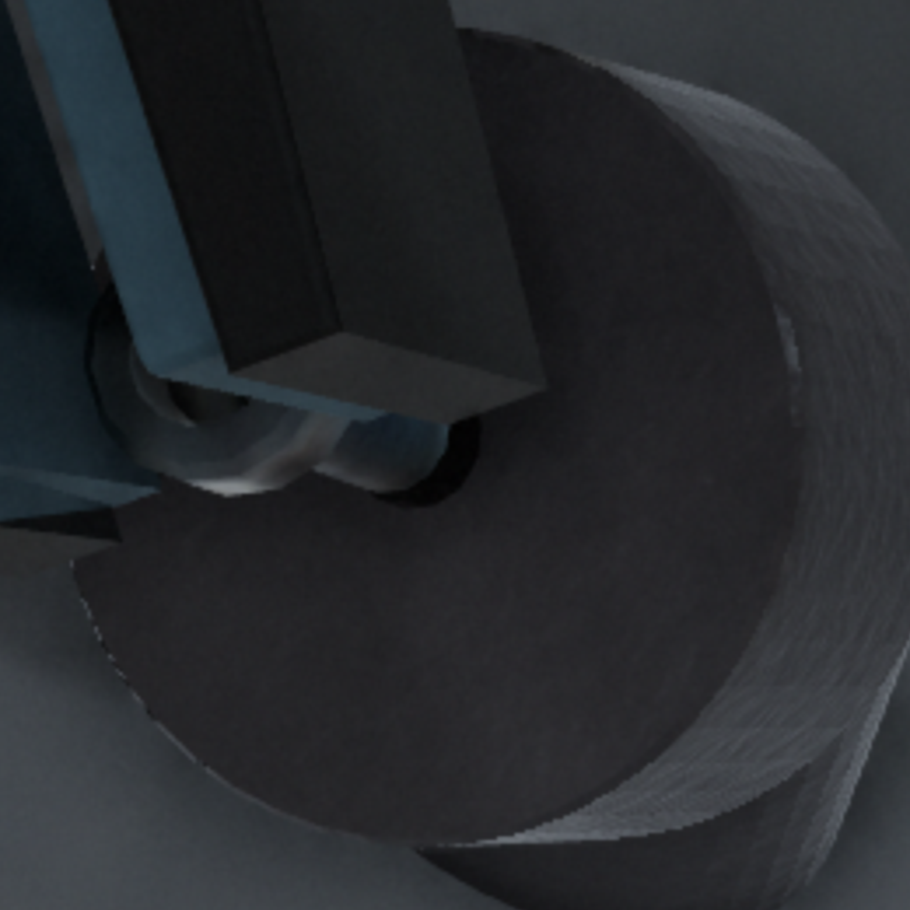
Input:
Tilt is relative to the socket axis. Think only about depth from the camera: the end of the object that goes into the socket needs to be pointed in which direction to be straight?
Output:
Toward the camera
